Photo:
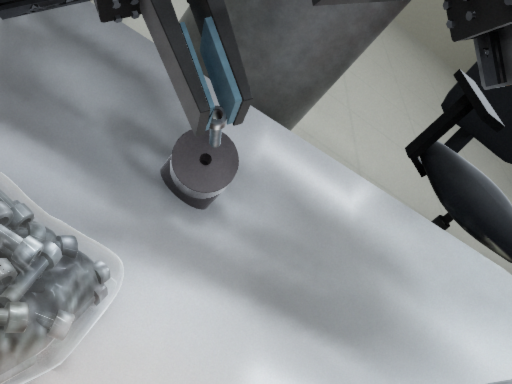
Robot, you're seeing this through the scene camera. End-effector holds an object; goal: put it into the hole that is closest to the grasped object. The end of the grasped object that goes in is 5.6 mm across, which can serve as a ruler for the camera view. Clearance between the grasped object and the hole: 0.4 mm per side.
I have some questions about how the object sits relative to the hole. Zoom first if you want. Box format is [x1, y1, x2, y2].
[180, 110, 280, 210]
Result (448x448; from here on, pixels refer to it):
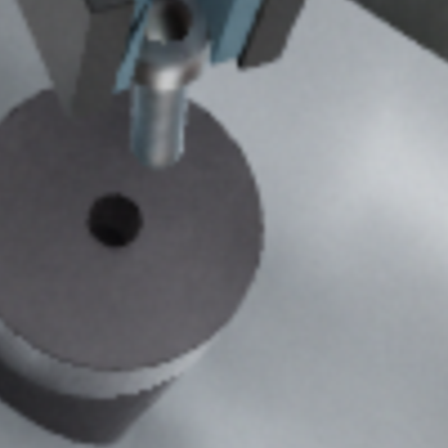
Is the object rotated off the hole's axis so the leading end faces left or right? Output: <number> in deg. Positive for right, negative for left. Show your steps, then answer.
Leading end at [156, 147]
20 mm back along its center line: [162, 50]
If it were straight, that would be at [181, 96]
The difference has a component of 18.8 px left
At about 9.96 px/mm, that's 18.8 / 9.96 = 1.9 mm
Its back end leans asin(1.9 / 20) = 5° that way, so its leading end points right
Answer: 5
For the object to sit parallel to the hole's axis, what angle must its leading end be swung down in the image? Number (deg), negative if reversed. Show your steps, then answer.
Leading end at [156, 147]
20 mm back along its center line: [162, 50]
If it were straight, that would be at [181, 96]
The difference has a component of 46.6 px up in the image
At about 9.65 px/mm, that's 46.6 / 9.65 = 4.8 mm
Its back end leans asin(4.8 / 20) = 14° that way, so its leading end points down in the image
Answer: -14
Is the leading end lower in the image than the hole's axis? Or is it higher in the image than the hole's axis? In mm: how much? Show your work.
Leading end at [156, 147], hole at [114, 220]
Gap along the axis ≈ 20.4 mm
Pushed straight in, it lands at [134, 192]
Its miss has a component of 28.9 px up in the image
Scale that way ≈ 8.42 px/mm
Offset = 28.9 / 8.42 = 3.4 mm
Answer: Higher, 3.4 mm
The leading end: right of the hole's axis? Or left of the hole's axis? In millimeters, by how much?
Right, 2.3 mm
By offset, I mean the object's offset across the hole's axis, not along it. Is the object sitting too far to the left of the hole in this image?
No
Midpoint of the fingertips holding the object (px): [188, 29]
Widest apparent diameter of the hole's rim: 55 px
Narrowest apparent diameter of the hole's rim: 52 px
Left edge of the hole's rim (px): [87, 219]
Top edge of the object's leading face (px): [157, 124]
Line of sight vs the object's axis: 29 deg
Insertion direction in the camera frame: [-0.20, 0.17, 0.97]
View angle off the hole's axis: 15 deg
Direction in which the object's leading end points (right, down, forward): [-0.10, 0.40, 0.91]
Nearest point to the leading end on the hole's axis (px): [135, 177]
